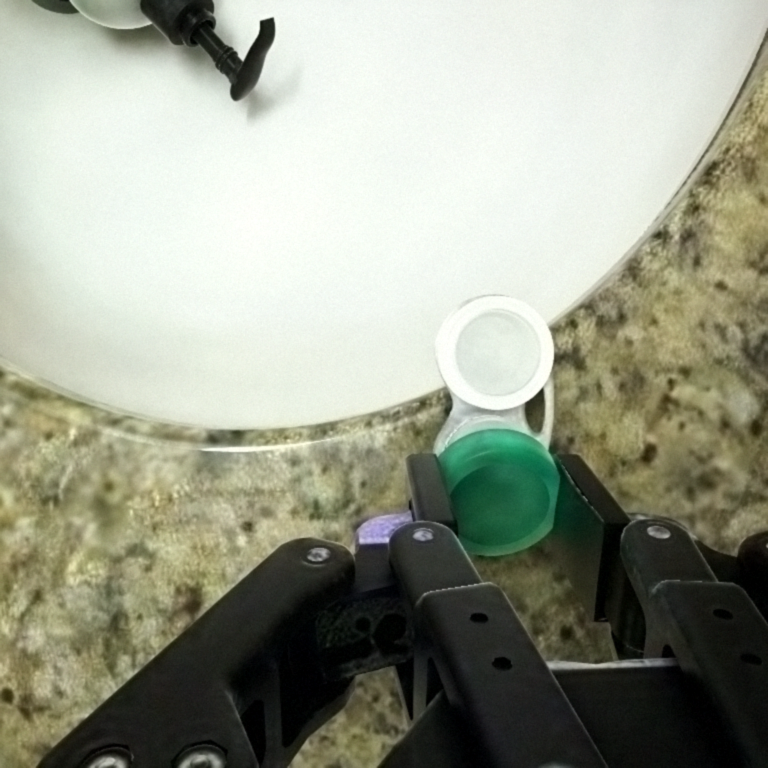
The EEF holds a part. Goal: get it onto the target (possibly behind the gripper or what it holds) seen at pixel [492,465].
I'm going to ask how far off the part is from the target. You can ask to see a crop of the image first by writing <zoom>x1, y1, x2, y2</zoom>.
<zoom>350, 320, 620, 590</zoom>
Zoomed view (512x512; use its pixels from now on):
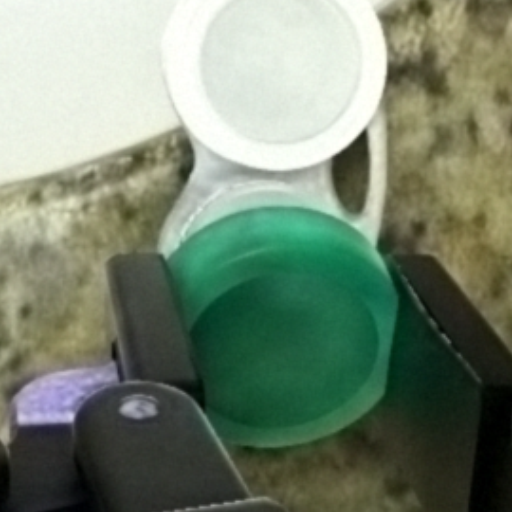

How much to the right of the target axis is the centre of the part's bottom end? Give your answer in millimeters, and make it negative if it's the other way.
-4.4

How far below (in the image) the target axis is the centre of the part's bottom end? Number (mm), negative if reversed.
1.0

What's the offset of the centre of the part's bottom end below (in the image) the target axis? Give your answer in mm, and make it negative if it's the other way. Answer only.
1.0

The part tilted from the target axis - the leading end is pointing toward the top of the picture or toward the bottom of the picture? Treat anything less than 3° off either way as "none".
up

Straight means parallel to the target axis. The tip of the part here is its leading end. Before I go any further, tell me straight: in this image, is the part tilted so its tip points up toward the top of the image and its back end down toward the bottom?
Yes

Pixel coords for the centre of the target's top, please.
(269, 275)

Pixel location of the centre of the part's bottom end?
(268, 307)

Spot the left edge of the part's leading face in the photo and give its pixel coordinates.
(146, 309)

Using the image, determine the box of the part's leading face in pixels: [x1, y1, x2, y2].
[147, 204, 390, 402]

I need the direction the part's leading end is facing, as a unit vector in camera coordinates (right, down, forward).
[-0.04, -0.47, 0.88]

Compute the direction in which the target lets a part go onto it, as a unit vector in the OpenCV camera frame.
[-0.03, -0.01, 1.00]

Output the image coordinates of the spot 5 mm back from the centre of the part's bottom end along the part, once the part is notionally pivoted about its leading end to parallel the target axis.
(275, 314)

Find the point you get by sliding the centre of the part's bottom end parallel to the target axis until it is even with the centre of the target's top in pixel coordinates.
(238, 282)
